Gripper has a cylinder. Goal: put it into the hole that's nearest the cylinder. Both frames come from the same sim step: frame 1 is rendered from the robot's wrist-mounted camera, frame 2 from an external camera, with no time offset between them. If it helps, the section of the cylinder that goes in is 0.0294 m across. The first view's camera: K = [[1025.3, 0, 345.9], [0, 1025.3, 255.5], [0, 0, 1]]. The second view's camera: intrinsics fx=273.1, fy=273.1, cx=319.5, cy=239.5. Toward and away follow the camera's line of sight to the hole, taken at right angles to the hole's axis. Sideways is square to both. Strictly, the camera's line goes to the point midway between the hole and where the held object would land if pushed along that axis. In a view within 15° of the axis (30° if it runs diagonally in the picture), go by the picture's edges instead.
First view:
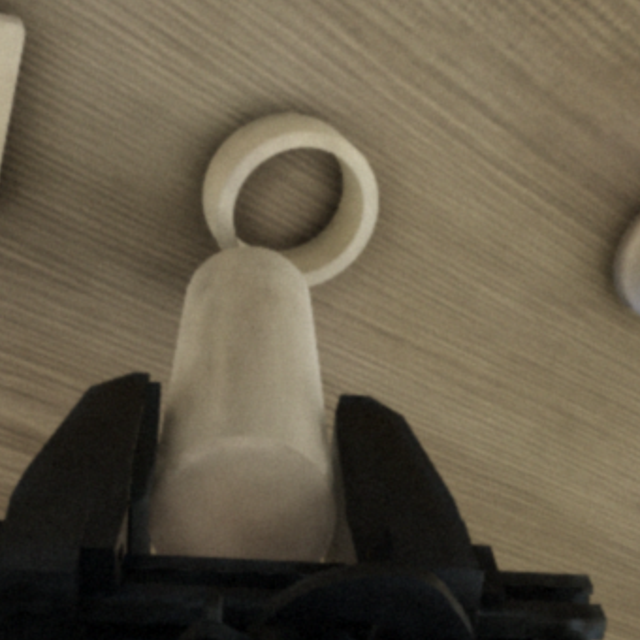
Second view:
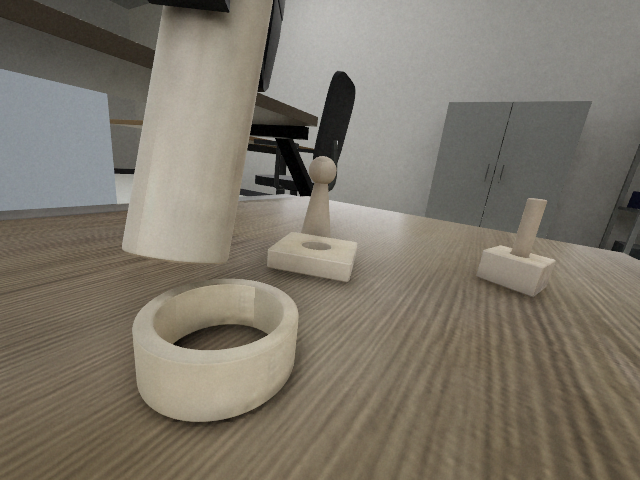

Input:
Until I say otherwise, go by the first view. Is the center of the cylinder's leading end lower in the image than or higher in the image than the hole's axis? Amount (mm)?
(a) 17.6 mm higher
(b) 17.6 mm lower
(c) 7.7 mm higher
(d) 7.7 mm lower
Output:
b

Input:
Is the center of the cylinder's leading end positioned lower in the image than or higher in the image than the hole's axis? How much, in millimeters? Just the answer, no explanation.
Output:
17.6 mm lower

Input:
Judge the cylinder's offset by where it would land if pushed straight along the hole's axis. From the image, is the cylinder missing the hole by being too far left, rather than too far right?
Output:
Yes

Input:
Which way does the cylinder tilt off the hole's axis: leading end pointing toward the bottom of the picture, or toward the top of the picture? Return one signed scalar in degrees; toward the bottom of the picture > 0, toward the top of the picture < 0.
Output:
+5.2

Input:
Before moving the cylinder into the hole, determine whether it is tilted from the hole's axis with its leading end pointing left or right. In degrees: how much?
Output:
14.6 degrees right

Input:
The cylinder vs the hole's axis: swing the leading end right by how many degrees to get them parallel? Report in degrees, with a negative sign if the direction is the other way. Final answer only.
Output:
-14.6
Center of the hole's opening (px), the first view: (299, 212)
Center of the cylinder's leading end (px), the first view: (248, 303)
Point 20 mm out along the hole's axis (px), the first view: (326, 244)
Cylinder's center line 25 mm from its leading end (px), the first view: (247, 346)
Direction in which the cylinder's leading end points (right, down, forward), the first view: [-0.08, -0.33, 0.94]
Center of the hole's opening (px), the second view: (223, 309)
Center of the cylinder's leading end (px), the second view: (178, 256)
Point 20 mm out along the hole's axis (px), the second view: (224, 238)
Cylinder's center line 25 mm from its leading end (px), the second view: (192, 177)
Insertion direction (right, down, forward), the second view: [-0.11, 0.96, 0.27]
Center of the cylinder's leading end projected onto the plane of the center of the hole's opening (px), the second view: (179, 280)
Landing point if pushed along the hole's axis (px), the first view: (239, 288)

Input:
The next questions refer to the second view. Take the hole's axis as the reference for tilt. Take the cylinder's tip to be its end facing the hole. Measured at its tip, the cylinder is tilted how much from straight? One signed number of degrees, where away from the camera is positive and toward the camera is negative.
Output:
-12.4°

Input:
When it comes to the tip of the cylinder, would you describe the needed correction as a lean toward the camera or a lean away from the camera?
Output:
Away
